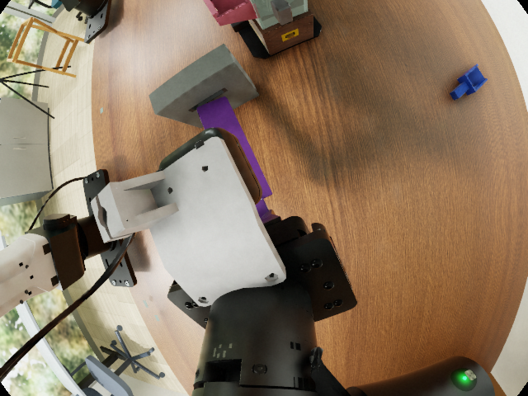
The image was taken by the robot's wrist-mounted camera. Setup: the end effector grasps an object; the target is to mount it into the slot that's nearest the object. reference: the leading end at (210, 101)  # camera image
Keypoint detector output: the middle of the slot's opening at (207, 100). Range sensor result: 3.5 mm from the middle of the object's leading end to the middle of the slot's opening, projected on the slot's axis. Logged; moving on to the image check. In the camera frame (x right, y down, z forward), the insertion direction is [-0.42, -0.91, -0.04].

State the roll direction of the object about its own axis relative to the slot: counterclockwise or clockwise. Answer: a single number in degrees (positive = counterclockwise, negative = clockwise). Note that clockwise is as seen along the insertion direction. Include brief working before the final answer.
Across its leading end, its midline runs from (196, 107) to (225, 96)
Matched to the slot, that would run from (198, 110) to (223, 93)
So it's rolled about 20° clockwise
Answer: -20
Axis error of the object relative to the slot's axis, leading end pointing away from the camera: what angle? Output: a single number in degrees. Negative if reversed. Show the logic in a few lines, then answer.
If it were straight, the object would be seen about 64° from end-on
It's seen about 57° from end-on
Its tail end leans 64 - 57 = 7° closer to the camera, so its leading end points farther from the camera
Answer: +7
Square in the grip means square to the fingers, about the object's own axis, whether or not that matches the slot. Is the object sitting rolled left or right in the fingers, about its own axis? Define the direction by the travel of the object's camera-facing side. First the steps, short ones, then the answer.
Across its leading end, its midline runs from (196, 107) to (225, 96)
Square in the fingers, that would run from (198, 110) to (223, 93)
So it's rolled about 20° right
Answer: right
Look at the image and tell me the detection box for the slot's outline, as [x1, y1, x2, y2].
[191, 89, 224, 110]
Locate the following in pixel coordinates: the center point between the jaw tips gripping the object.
(265, 218)
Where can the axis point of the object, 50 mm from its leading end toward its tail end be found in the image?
(228, 141)
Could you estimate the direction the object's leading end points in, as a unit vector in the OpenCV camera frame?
[-0.42, -0.90, 0.08]
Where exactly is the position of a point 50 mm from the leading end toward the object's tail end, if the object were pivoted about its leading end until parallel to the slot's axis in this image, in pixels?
(229, 142)
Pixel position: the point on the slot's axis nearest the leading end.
(208, 102)
